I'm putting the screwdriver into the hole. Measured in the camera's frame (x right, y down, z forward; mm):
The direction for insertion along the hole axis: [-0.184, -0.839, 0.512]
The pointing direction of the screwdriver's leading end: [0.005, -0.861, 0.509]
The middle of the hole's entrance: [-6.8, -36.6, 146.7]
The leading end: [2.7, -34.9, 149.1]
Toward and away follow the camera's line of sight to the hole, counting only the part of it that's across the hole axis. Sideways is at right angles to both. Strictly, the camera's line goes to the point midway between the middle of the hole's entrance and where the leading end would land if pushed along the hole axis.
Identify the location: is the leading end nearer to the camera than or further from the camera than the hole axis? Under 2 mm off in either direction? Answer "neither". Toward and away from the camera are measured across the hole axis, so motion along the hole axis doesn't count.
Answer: Further
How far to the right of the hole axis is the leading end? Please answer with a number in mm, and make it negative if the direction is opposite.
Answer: 8.8
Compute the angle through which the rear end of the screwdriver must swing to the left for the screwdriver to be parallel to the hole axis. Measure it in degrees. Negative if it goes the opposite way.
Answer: -11
